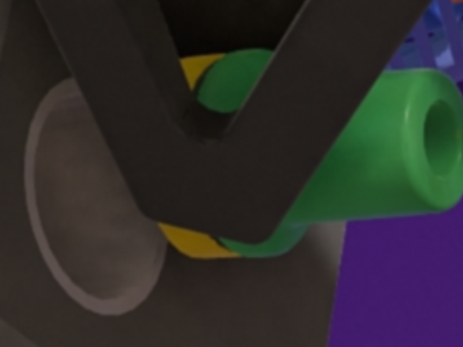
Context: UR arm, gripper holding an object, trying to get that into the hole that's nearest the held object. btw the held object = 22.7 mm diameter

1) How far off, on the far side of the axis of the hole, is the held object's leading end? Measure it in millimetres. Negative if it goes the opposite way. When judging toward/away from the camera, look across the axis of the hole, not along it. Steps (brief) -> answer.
Leading end at (193,158), hole at (98,195)
Gap along the axis ≈ 6.7 mm
Pushed straight in, it lands at (144,167)
Its miss has a component of 49.8 px away from the camera
Scale that way ≈ 5.11 px/mm
Offset = 49.8 / 5.11 = 9.7 mm
Final answer: 9.7
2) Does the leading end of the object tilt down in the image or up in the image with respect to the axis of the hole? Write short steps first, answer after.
Leading end at (193,158)
30 mm back along its center line: (432,140)
If it were straight, that would be at (426,113)
The difference has a component of 27.2 px down in the image
At about 9.44 px/mm, that's 27.2 / 9.44 = 2.9 mm
Its tail end leans asin(2.9 / 30) = 6° that way, so its leading end points up in the image
Final answer: up
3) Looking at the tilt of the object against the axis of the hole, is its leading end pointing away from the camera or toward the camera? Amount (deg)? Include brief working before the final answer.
If it were straight, the object would be seen about 57° from end-on
It's seen about 58° from end-on
Its tail end leans 58 - 57 = 1° away from the camera, so its leading end points toward the camera
Final answer: 1° toward
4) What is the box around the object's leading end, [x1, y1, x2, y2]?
[137, 57, 245, 257]
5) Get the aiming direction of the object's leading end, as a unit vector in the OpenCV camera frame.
[-0.83, 0.04, 0.56]
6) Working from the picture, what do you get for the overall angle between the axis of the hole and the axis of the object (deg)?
6
